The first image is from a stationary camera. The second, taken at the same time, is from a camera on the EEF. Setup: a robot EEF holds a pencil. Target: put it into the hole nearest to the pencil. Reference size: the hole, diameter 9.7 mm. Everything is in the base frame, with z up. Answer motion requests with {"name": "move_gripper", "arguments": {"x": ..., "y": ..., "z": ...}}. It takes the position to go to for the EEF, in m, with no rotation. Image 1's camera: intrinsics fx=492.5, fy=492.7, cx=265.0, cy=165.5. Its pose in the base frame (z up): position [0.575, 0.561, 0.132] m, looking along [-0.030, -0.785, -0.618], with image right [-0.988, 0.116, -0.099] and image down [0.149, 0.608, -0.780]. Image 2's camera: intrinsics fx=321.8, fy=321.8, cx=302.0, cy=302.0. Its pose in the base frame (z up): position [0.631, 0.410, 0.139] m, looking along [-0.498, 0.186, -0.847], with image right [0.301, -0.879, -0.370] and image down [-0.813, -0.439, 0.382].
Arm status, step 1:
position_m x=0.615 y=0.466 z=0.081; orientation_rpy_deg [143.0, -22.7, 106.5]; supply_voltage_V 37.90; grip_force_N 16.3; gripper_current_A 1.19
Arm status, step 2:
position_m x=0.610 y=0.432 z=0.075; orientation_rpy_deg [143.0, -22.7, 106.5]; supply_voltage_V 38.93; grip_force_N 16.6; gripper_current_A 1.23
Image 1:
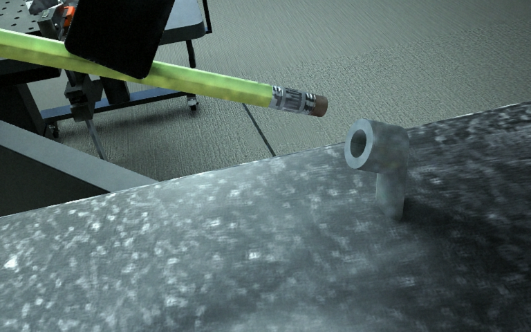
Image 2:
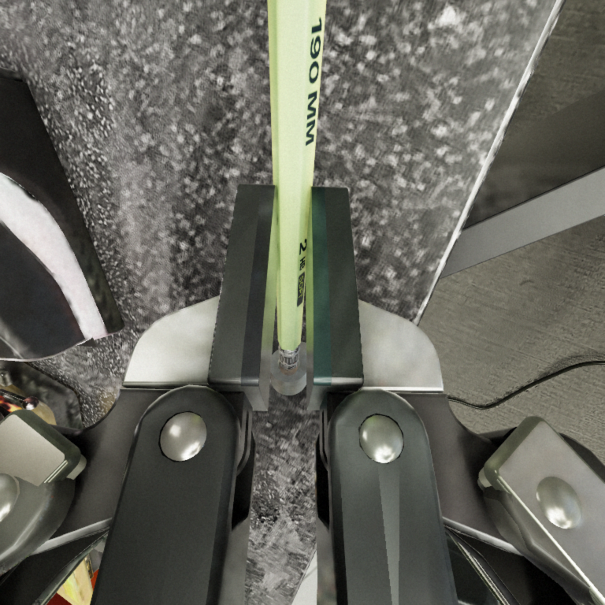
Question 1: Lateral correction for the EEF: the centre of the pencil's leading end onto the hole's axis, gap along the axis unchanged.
{"name": "move_gripper", "arguments": {"x": 0.613, "y": 0.437, "z": 0.067}}
